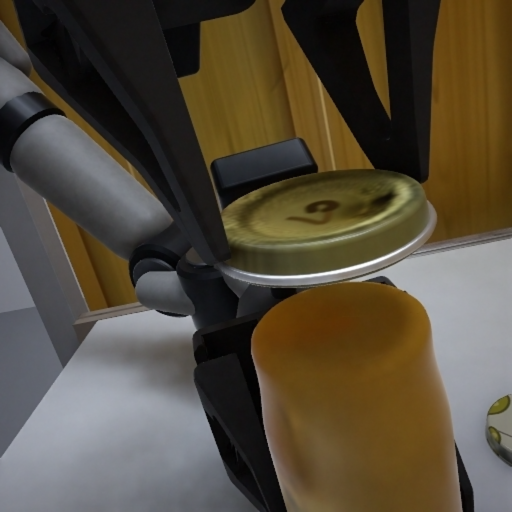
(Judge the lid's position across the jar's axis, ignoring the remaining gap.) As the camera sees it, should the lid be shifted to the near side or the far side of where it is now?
the far side
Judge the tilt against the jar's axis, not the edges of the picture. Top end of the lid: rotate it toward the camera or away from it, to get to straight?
Away
